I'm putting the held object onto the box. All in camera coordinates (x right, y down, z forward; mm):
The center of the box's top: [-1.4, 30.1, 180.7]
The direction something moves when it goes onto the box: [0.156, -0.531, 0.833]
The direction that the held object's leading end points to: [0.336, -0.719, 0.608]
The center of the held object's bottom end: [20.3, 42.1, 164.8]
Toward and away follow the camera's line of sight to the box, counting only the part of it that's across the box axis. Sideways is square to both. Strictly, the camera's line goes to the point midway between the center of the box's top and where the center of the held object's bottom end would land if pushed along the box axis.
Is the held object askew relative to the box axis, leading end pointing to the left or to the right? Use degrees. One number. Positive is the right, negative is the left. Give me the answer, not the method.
10
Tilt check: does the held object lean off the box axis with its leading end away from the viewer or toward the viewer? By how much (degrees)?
toward, 17 deg
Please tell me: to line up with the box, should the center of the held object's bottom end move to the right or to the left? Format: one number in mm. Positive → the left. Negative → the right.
24.6
